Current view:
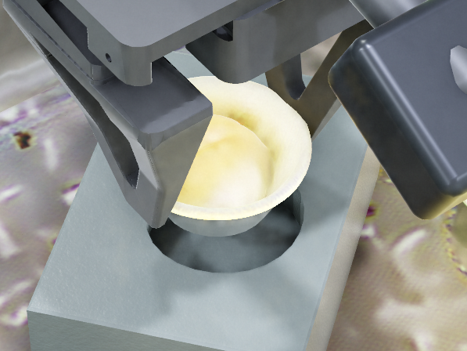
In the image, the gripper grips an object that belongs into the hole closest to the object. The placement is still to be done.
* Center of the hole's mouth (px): [223, 211]
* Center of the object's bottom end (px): [216, 195]
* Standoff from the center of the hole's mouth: 2 mm
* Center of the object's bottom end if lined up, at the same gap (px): [223, 206]
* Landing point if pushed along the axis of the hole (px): [216, 201]
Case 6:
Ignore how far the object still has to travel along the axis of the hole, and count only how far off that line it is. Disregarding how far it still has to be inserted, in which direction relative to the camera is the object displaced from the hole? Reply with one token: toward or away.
away
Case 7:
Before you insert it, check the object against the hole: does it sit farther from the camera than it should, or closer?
Farther
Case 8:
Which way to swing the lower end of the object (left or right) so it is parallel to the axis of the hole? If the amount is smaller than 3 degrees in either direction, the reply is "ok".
ok
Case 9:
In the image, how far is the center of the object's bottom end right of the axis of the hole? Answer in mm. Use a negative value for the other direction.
-2
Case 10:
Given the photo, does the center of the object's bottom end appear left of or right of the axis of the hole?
Left
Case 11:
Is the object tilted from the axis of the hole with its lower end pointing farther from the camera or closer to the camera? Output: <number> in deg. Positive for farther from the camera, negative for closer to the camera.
1
